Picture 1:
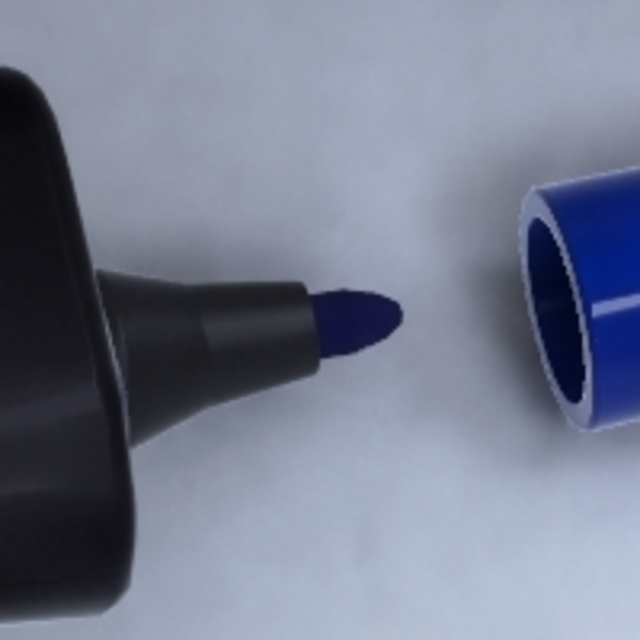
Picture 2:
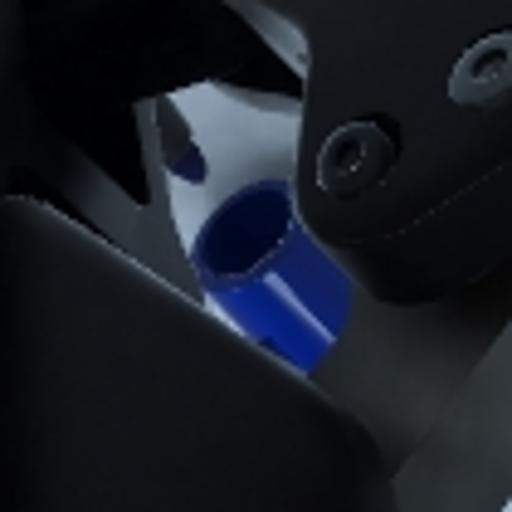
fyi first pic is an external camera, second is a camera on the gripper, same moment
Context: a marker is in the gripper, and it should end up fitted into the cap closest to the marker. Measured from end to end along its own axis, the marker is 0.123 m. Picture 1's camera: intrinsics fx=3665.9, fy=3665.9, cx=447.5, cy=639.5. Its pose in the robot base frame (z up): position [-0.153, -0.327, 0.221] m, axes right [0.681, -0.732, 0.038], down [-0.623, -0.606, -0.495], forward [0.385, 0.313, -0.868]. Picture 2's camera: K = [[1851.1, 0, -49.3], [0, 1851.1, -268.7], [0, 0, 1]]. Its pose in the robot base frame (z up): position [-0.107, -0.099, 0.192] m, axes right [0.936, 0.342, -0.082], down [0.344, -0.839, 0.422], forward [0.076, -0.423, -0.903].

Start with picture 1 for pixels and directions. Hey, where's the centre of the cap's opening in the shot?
(556, 311)
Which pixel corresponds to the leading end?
(403, 312)
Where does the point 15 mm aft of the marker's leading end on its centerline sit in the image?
(195, 346)
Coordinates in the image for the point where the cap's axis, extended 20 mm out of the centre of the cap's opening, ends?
(284, 371)
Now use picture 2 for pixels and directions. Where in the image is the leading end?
(203, 179)
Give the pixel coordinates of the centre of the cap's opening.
(245, 232)
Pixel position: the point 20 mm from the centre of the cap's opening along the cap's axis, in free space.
(150, 126)
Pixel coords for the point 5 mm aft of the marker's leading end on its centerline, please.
(179, 155)
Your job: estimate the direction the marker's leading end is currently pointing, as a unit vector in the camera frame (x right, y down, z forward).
[0.63, 0.69, 0.36]
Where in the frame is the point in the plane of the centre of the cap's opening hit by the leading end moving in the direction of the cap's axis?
(255, 237)
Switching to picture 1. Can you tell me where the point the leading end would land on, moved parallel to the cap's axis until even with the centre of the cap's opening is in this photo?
(552, 279)
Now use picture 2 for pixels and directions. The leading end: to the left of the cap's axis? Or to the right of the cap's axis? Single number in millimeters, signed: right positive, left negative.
0.5
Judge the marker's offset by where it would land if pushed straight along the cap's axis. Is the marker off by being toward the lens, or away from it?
Toward the lens, 2.4 mm.
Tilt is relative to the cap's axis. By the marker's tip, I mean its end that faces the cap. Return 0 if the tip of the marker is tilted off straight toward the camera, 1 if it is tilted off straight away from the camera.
1
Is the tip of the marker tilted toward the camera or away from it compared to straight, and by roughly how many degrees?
Away from the camera, 4°
